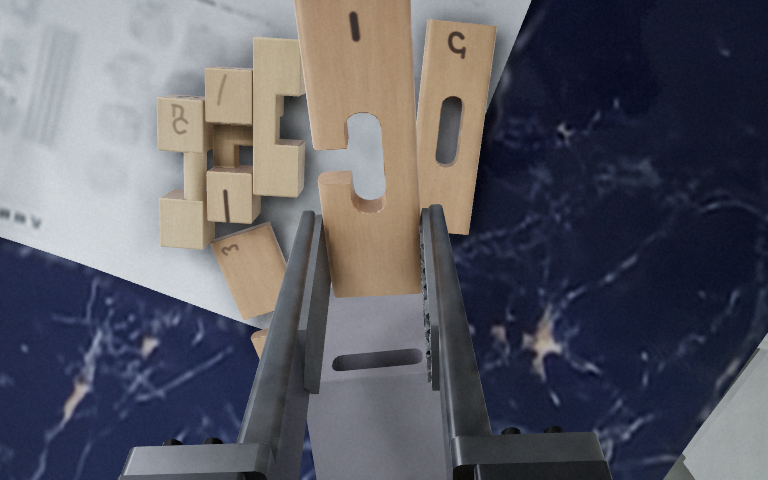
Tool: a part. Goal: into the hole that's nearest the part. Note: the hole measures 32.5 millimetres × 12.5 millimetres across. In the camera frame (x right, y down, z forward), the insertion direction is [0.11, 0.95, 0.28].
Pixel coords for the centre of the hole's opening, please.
x=377, y=359

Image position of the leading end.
x=378, y=288

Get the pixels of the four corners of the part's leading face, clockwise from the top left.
x=334, y=282, x=423, y=278, x=424, y=294, x=332, y=299

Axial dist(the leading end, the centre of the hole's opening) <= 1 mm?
No

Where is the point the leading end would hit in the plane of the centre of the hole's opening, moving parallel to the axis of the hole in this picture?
x=389, y=378

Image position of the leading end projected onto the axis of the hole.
x=366, y=275

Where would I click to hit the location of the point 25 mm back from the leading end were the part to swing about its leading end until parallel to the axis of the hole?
x=369, y=213

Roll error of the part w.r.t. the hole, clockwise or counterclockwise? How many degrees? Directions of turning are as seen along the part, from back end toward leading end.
Clockwise, 1 degree

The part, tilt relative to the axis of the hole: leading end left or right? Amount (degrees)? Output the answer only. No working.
Left, 1 degree

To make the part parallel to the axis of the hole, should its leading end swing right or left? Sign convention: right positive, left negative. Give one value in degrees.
1

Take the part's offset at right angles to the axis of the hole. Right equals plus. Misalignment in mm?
3.3 mm

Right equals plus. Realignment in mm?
-3.3 mm

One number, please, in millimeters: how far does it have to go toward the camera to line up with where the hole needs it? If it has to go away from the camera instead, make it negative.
-14.6 mm

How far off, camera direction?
14.6 mm too close to the camera.

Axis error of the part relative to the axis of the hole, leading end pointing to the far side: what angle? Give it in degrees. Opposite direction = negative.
14

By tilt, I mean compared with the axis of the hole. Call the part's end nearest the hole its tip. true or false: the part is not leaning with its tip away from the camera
false
